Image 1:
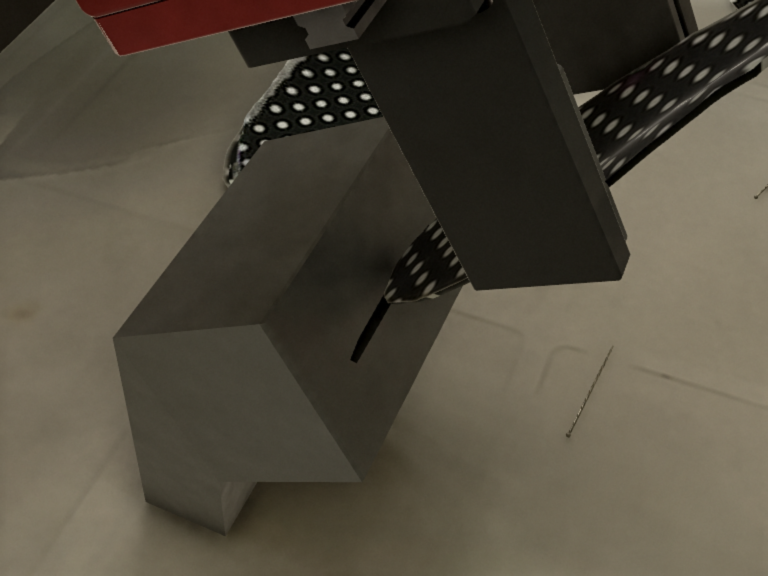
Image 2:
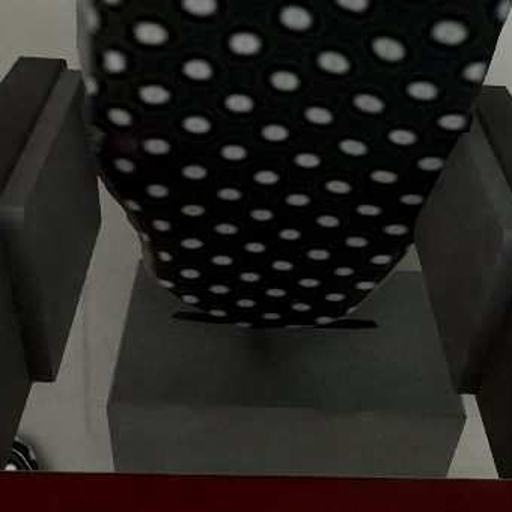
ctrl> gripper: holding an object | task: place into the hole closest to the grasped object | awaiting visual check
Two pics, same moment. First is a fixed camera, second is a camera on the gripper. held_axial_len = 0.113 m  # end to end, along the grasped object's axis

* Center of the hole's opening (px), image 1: (392, 289)
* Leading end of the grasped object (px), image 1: (394, 272)
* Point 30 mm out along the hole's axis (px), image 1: (509, 277)
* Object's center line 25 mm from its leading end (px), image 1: (466, 226)
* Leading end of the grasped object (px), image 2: (263, 326)
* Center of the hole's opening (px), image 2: (276, 320)
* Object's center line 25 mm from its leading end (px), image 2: (267, 276)
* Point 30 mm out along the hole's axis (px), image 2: (284, 213)
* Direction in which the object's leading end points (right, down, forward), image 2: [-0.07, 0.46, 0.89]
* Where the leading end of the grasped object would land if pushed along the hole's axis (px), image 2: (263, 329)
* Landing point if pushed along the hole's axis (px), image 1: (392, 272)
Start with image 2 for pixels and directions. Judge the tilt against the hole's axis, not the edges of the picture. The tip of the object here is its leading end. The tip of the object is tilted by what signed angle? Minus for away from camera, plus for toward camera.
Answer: -22°
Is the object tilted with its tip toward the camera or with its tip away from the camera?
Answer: It's tilted 22° with its tip away from the camera.
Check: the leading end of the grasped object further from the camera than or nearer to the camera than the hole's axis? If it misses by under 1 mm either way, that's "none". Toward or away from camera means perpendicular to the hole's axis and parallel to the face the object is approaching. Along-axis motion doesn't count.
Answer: Nearer
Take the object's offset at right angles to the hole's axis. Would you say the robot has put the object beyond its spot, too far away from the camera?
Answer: No
